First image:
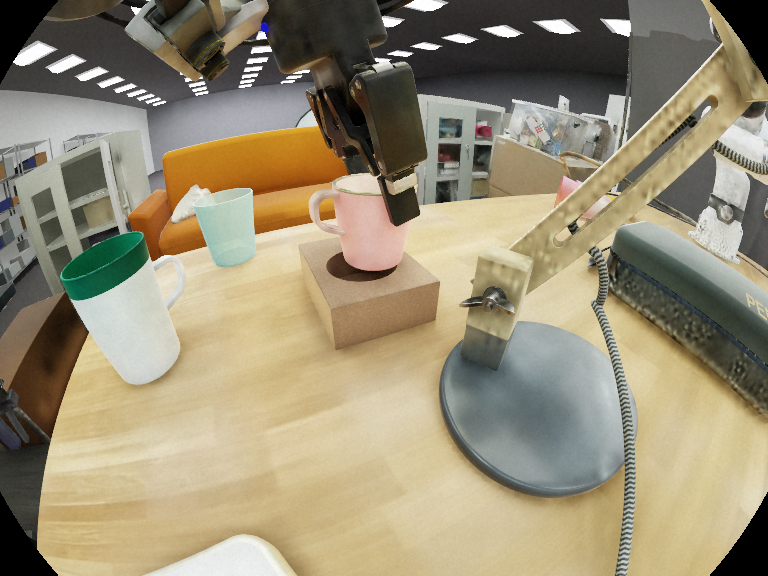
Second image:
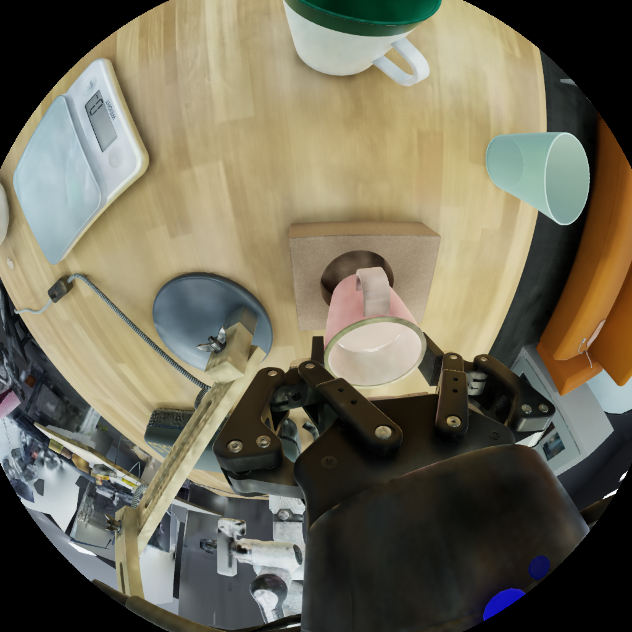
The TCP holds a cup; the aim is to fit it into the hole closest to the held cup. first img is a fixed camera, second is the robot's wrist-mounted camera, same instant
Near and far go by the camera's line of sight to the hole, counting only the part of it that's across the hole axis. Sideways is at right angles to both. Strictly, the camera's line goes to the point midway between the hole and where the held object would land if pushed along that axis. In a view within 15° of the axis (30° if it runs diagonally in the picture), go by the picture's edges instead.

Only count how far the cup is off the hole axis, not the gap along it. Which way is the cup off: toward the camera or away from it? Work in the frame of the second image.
Away from the camera, 12.1 mm.
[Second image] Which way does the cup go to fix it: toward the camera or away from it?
Toward the camera, 12.1 mm.
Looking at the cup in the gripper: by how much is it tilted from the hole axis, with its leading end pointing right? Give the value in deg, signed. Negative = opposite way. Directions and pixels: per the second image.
3
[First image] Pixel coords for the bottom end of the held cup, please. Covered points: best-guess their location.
(372, 257)
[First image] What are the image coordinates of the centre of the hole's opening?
(361, 263)
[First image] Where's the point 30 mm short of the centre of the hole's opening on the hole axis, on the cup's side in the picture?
(360, 230)
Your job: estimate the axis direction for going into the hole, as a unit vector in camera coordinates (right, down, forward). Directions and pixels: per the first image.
[0.00, 0.85, 0.53]
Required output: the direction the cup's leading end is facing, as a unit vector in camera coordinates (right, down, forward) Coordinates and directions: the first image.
[-0.04, 0.83, 0.56]
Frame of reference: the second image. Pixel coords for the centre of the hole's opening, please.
(357, 285)
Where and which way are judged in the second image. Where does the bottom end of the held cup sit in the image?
(361, 298)
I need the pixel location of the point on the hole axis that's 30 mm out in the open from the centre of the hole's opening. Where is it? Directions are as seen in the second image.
(365, 306)
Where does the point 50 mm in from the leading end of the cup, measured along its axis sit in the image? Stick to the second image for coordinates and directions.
(372, 340)
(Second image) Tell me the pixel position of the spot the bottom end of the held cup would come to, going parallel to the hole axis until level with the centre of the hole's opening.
(361, 297)
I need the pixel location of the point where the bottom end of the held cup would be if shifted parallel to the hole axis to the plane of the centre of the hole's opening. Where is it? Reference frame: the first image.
(372, 258)
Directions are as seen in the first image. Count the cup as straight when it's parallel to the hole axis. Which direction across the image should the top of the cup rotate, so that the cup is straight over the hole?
Left
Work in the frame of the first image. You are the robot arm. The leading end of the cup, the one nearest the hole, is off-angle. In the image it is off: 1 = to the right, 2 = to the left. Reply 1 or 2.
2
